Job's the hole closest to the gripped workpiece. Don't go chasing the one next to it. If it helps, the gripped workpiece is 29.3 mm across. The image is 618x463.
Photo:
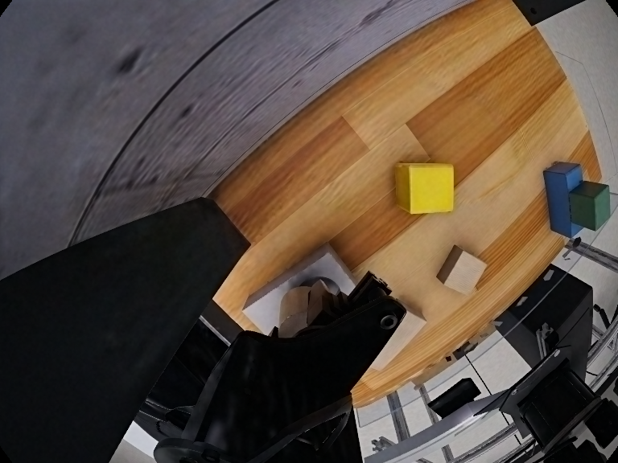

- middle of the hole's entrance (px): x=318, y=296
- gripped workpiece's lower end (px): x=303, y=306
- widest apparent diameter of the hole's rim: 45 px
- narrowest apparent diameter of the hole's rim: 39 px
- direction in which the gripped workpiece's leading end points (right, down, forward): [-0.06, -0.24, 0.97]
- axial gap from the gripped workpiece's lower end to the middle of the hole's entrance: 10.4 mm
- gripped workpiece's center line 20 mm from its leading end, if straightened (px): x=302, y=325
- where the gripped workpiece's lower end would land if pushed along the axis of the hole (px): x=304, y=298
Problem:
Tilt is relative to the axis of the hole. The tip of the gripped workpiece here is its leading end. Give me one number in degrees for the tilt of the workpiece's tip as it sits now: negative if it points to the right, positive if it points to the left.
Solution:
+4.6°
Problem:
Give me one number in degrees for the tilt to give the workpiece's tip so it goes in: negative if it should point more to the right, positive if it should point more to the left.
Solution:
-4.6°
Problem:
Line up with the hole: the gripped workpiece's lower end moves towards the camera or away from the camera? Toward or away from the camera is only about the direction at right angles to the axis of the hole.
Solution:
towards
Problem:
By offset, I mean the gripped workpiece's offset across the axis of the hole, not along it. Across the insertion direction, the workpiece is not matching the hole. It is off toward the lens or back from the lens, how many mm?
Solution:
Back from the lens, 1.6 mm.
